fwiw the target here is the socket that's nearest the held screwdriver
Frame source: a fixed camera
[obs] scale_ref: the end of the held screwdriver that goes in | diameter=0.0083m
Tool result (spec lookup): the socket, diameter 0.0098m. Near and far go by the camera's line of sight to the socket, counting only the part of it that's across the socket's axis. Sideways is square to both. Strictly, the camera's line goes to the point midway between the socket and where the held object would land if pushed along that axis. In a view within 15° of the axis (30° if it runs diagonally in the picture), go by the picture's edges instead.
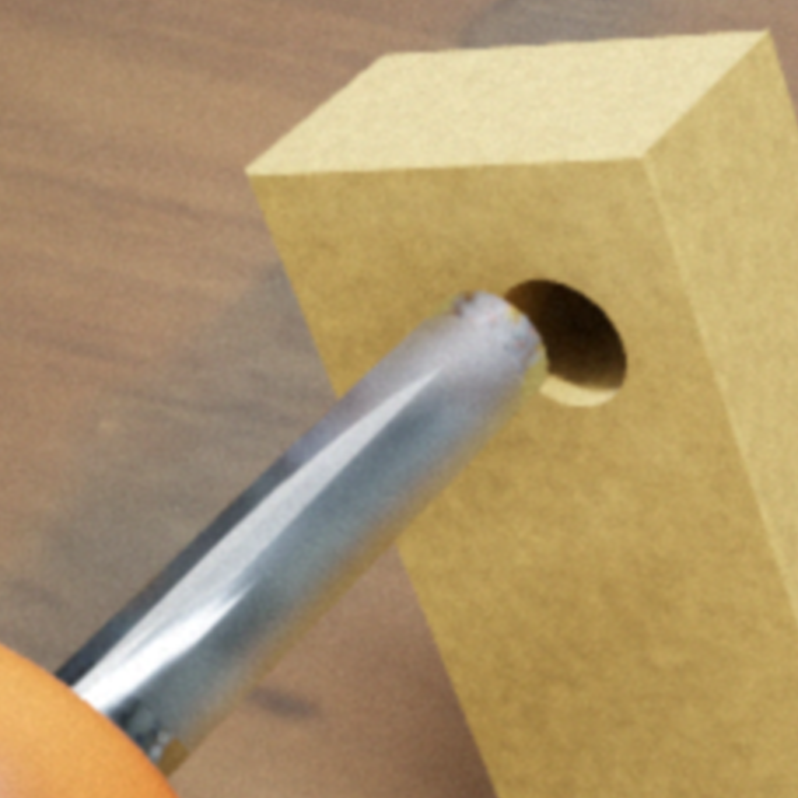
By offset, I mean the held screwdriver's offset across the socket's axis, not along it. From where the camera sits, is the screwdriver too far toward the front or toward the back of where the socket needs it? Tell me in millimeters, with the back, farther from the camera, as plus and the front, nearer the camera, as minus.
-2.5 mm
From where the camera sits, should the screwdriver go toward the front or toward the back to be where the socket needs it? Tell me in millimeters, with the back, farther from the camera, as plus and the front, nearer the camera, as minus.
+2.5 mm
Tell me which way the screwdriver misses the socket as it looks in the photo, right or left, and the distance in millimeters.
Left, 3.1 millimeters
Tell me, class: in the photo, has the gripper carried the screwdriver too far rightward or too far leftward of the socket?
It has carried it too far leftward.
